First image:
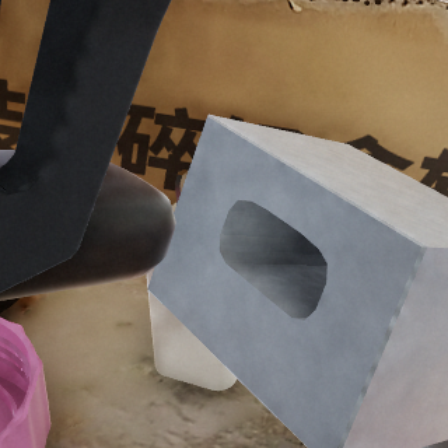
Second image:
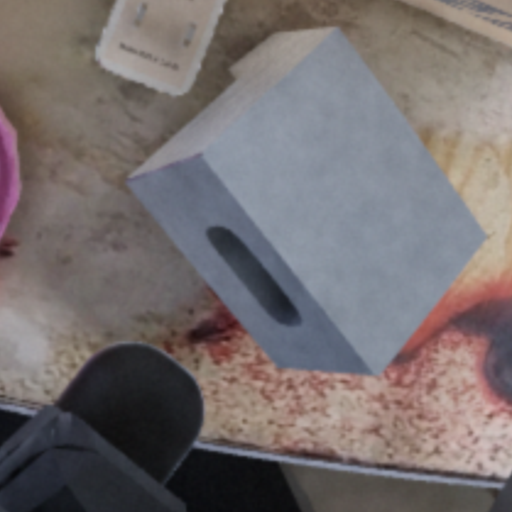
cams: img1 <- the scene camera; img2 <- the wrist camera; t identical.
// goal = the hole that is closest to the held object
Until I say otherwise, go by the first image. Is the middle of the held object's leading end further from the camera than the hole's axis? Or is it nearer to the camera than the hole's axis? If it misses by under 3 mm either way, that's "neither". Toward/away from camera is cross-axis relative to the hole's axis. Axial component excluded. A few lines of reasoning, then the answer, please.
The first image: leading end at (144, 208), hole at (269, 255)
The second image: leading end at (173, 360), hole at (254, 277)
Let g be the gap along the axis, d the offset away from the first image's camera, and s the offset downward in the first image
s ≈ -7.0 mm
In the first image it looks 21.1 mm out along the axis: 0.72 g + 0.69 d + 0.02 s = 21.1
In the second image it looks -0.2 mm across the axis (right is positive): -1.0 d + 0.07 s = -0.2
Solving: g = 29.8 mm, d = -0.3 mm
Answer: neither

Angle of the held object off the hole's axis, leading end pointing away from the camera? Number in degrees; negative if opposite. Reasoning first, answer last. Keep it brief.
Leading end at (144, 208)
10 mm back along its center line: (95, 211)
If it were straight, that would be at (90, 203)
The difference has a component of 4.5 px nearer to the camera
At about 3.38 px/mm, that's 4.5 / 3.38 = 1.3 mm
Its tail end leans asin(1.3 / 10) = 7° that way, so its leading end points further from the camera
Answer: +7

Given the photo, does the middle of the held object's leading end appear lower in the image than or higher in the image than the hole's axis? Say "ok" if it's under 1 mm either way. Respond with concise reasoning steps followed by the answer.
Leading end at (144, 208), hole at (269, 255)
Gap along the axis ≈ 29.6 mm
Pushed straight in, it lands at (273, 219)
Its miss has a component of 35.9 px toward the top of the picture
Scale that way ≈ 5.15 px/mm
Offset = 35.9 / 5.15 = 7.0 mm
Answer: Higher
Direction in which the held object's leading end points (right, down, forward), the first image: [0.57, 0.00, 0.82]
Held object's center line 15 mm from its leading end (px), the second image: (130, 416)
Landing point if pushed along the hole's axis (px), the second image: (262, 268)
